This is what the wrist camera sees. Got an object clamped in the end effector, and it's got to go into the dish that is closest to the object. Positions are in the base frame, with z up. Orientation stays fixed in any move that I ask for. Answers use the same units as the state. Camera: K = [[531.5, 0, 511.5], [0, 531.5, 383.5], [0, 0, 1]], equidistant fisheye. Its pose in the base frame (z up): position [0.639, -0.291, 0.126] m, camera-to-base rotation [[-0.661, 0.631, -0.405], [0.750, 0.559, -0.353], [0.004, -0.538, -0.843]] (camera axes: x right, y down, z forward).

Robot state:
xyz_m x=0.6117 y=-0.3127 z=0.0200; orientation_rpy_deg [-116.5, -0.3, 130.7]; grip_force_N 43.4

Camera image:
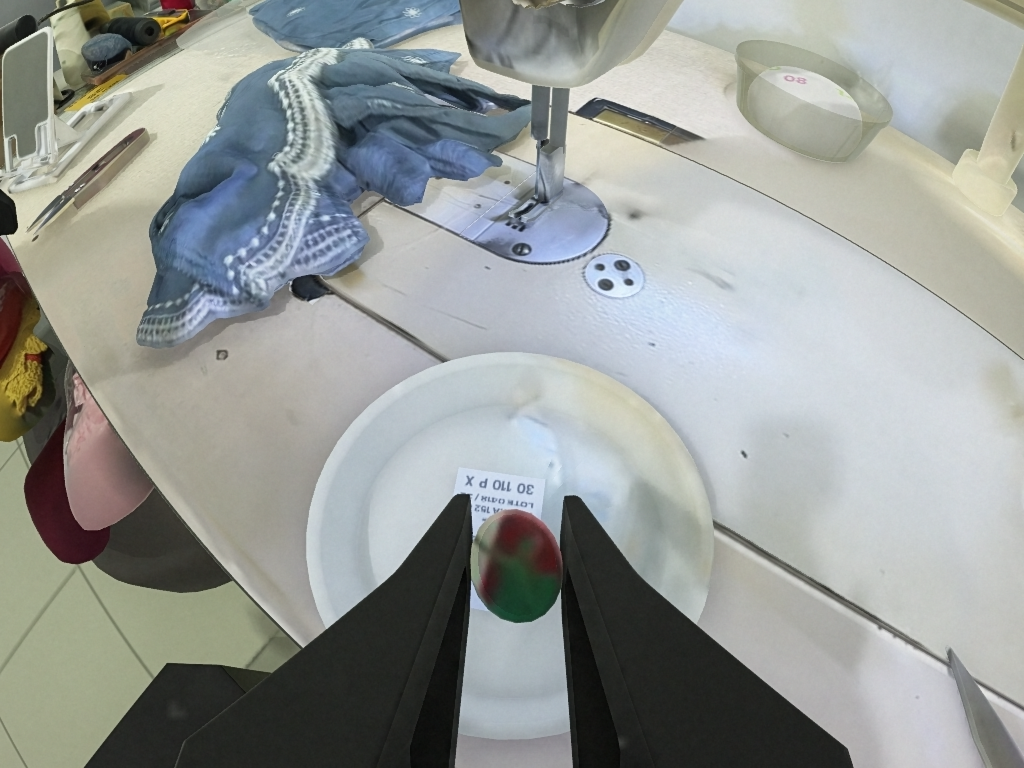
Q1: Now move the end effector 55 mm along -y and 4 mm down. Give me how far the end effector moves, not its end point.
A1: x=0.0000 y=-0.0550 z=-0.0040
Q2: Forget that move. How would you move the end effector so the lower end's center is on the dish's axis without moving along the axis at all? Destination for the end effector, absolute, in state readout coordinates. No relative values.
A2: x=0.6002 y=-0.3243 z=0.0200
